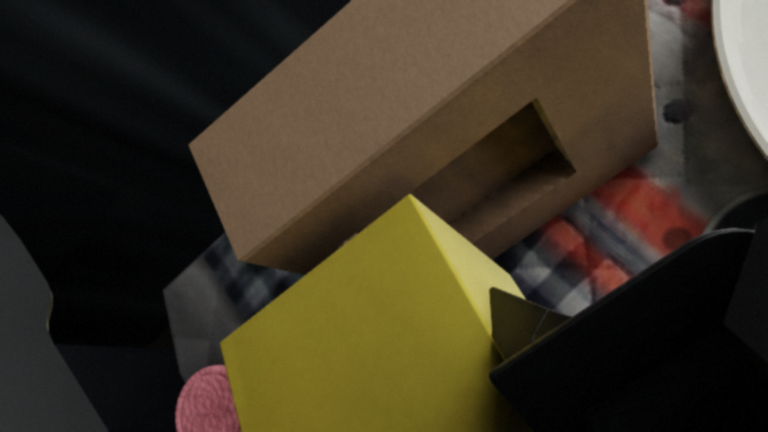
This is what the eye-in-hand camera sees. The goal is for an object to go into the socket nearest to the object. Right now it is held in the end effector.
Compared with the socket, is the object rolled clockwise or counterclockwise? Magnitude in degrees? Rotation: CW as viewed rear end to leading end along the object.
0 deg
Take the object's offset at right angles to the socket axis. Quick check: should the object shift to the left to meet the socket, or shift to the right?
It should shift to the right.
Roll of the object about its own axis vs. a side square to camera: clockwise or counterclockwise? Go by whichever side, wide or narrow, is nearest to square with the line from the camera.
counterclockwise
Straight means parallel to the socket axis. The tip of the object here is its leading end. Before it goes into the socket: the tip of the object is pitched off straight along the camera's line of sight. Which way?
Away from the lens
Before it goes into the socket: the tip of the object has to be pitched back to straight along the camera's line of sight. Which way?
Toward the lens
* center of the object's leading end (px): [378, 304]
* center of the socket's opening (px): [470, 205]
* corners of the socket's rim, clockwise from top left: [336, 247], [536, 97], [576, 171], [426, 276]
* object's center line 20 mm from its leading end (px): [409, 369]
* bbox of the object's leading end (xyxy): [217, 191, 509, 380]
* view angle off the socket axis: 69 deg
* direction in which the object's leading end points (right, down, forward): [-0.38, -0.71, 0.59]
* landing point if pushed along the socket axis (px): [356, 263]
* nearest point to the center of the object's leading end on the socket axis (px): [495, 243]
